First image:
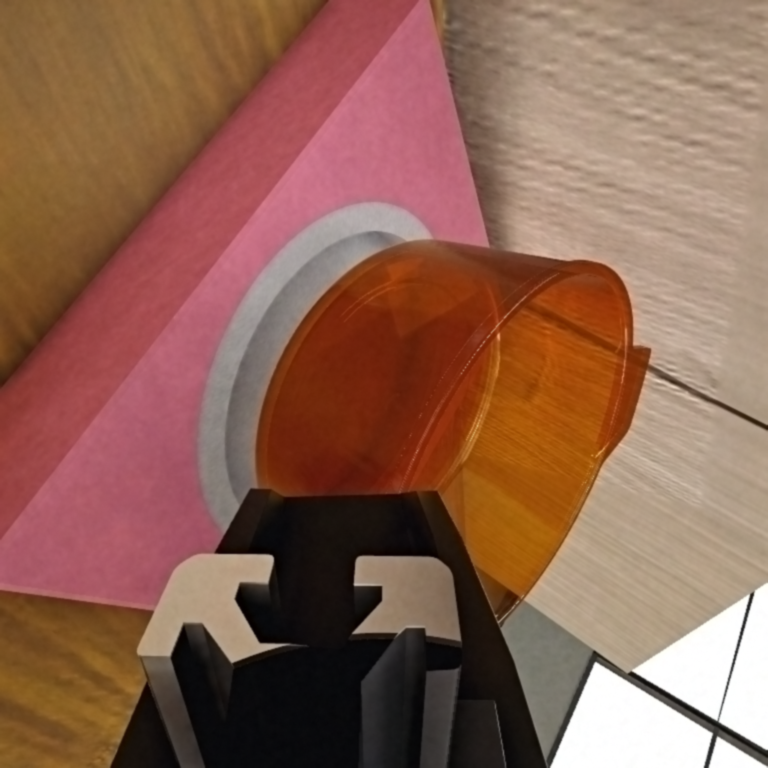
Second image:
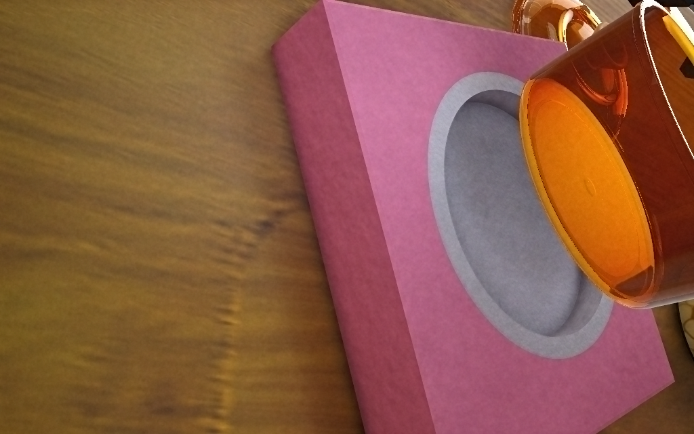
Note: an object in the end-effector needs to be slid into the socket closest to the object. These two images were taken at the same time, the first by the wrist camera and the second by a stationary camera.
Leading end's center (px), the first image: (393, 406)
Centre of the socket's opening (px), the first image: (354, 390)
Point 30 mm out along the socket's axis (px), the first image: (447, 432)
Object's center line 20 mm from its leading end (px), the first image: (457, 439)
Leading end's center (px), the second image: (588, 187)
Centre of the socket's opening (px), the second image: (534, 208)
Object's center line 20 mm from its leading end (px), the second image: (651, 161)
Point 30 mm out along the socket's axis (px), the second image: (619, 179)
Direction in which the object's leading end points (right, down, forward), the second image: [-0.67, 0.36, 0.65]
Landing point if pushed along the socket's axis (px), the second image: (544, 202)
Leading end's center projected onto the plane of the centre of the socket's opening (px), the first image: (341, 383)
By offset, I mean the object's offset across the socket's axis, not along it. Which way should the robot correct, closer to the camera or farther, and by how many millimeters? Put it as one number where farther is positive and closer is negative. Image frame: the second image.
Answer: -6.7 mm
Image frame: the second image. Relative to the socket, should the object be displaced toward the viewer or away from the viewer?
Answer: Toward the viewer
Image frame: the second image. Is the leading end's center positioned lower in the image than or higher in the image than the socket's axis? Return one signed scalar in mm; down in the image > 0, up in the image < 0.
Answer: -0.6
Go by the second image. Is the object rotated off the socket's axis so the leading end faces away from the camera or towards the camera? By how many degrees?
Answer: 8 degrees towards
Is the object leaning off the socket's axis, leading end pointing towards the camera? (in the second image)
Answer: Yes
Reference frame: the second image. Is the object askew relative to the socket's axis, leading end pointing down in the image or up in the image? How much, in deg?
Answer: 4 degrees down
